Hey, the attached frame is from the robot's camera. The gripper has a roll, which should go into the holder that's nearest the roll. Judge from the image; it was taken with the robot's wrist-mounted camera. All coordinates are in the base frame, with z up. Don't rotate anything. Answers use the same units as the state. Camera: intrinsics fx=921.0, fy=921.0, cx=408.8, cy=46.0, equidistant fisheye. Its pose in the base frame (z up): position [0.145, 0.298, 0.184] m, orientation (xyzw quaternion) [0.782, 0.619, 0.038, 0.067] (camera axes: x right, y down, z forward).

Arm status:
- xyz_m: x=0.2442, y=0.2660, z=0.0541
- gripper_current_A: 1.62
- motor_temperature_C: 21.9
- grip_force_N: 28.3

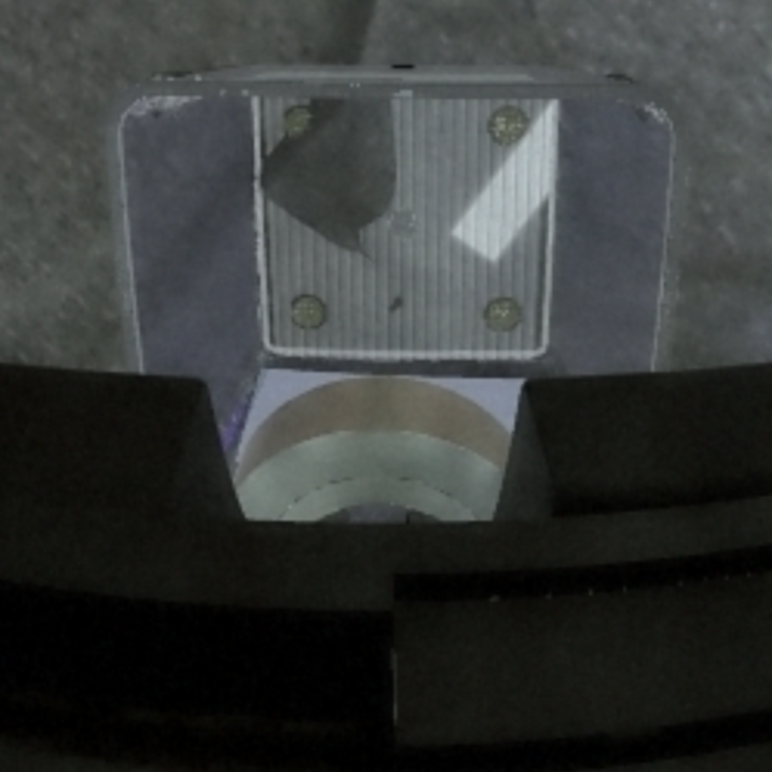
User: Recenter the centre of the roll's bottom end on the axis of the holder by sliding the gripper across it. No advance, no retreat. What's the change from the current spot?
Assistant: x=-0.0239, y=0.0075, z=0.0000
